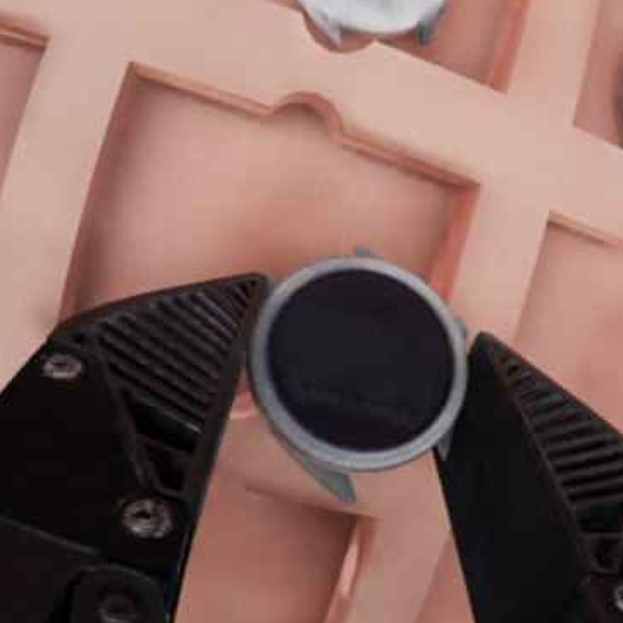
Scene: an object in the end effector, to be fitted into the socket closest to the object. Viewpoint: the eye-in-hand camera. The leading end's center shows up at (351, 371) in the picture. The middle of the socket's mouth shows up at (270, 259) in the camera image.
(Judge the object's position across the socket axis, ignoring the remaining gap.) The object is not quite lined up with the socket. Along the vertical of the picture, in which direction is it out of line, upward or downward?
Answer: Downward
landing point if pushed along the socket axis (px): (339, 355)
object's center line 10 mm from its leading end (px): (364, 356)
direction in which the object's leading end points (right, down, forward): [-0.27, 0.43, 0.86]
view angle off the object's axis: 20°
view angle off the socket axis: 7°
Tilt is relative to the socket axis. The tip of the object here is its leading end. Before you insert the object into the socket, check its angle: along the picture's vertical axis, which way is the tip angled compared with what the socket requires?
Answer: Down
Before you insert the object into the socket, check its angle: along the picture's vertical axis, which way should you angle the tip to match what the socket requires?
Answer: Up
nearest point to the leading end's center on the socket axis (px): (275, 265)
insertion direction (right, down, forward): [-0.25, -0.09, 0.96]
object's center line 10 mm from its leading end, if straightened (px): (362, 385)
